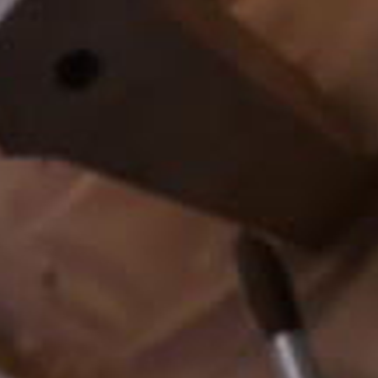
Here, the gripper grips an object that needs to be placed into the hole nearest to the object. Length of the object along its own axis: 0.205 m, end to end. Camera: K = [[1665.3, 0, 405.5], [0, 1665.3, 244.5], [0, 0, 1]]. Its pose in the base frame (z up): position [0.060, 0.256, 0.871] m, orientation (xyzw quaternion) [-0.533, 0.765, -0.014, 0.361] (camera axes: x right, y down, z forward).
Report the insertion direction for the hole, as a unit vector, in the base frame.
[0.95, 0.32, 0.00]

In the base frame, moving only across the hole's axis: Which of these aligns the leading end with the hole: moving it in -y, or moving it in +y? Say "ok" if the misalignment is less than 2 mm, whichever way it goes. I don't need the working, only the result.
+y

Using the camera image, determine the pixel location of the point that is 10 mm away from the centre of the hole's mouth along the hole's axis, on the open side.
(101, 112)

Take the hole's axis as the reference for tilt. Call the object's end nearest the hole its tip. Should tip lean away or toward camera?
away

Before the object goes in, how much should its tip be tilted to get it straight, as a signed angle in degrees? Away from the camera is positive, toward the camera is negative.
+8°

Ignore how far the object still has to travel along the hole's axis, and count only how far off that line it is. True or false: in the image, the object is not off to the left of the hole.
True

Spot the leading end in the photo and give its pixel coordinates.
(241, 227)

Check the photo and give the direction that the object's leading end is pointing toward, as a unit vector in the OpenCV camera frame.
[-0.35, -0.76, 0.55]

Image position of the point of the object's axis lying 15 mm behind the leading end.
(279, 321)

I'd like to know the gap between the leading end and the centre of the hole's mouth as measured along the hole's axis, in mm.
34.6 mm

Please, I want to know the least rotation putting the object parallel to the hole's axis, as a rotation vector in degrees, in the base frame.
[-2, 5, 9]

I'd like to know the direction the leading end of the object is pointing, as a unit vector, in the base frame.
[0.98, 0.16, 0.09]

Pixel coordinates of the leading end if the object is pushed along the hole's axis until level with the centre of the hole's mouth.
(150, 73)

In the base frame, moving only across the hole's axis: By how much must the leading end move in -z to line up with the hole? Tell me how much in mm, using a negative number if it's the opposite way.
-8.9

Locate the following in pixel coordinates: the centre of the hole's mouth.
(78, 70)

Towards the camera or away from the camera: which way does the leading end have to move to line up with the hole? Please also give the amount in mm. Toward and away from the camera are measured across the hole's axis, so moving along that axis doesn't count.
towards, 6.5 mm

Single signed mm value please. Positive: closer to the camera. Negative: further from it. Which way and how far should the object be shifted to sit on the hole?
6.5
